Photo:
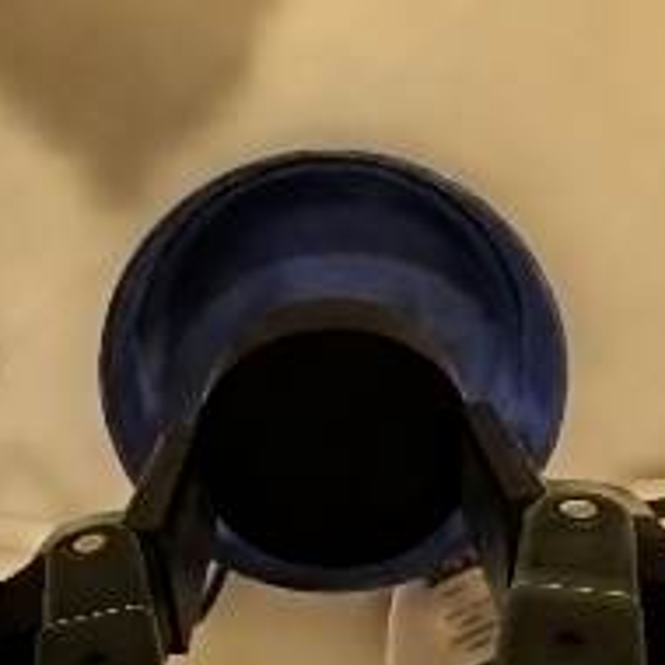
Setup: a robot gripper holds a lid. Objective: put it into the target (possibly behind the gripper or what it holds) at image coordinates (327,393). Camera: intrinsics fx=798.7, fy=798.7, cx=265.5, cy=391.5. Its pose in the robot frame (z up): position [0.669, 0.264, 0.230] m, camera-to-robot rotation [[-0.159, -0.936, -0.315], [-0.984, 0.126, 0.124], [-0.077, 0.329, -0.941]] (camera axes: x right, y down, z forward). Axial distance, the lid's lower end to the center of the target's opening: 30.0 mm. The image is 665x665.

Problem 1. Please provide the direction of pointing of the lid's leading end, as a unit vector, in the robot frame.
[0.14, -0.01, -0.99]
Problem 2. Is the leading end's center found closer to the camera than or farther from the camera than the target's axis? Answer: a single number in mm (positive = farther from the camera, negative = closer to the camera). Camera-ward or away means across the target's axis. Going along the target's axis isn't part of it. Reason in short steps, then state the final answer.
Leading end at x=332, y=418, target at x=327, y=393
Gap along the axis ≈ 30.0 mm
Pushed straight in, it lands at x=332, y=370
Its miss has a component of 23.0 px closer to the camera
Scale that way ≈ 4.19 px/mm
Offset = 23.0 / 4.19 = 5.5 mm
=> -5.5
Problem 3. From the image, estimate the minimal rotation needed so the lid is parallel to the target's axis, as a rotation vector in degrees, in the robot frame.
[1, 8, 0]
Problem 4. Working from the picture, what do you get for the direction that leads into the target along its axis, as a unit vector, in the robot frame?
[0.00, 0.00, -1.00]
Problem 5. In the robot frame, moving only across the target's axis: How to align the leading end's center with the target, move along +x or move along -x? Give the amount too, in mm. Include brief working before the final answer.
Move right ≈ -1.1 mm, along [-0.14, -0.99, 0.00]
Move farther from the camera ≈ 5.5 mm, along [-0.99, 0.14, 0.00]
x: -1.1 × -0.14 + 5.5 × -0.99 = -5.3 mm
=> -x, 5.3 mm
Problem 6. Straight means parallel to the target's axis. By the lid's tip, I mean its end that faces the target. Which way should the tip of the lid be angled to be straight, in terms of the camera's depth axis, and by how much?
Away from the camera, 8°
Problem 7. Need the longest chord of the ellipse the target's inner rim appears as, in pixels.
455 px
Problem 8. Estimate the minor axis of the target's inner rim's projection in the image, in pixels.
428 px
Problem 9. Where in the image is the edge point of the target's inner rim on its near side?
x=328, y=156
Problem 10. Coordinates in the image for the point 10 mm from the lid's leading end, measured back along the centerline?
x=332, y=445
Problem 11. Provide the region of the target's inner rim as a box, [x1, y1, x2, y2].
[105, 157, 559, 588]
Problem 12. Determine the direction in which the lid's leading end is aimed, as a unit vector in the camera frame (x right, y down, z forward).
[0.07, -0.45, 0.89]
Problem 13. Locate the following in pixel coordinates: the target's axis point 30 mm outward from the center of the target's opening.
x=326, y=444
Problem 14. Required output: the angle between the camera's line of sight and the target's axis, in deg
19°
